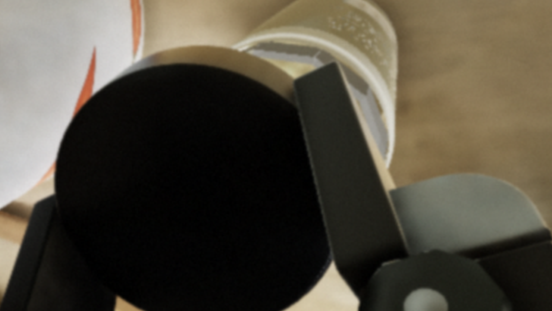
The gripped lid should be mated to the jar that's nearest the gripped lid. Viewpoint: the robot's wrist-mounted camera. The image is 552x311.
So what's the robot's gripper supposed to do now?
Swing the gripped lid's tail end 7.0° left, pivoting on its leading end. Move the gripped lid 9.0 mm right. Then slide it straight on.
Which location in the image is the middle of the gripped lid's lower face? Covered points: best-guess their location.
(201, 178)
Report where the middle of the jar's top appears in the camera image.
(267, 157)
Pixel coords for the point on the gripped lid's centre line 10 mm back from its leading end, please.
(189, 202)
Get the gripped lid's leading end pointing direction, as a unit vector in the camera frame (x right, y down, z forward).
[0.31, -0.41, 0.86]
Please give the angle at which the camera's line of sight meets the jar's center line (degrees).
25.0°
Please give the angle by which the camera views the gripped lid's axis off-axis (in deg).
27.8°
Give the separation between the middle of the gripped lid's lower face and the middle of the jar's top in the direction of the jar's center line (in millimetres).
14.8 mm
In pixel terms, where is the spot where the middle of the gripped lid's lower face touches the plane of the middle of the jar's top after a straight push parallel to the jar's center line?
(225, 151)
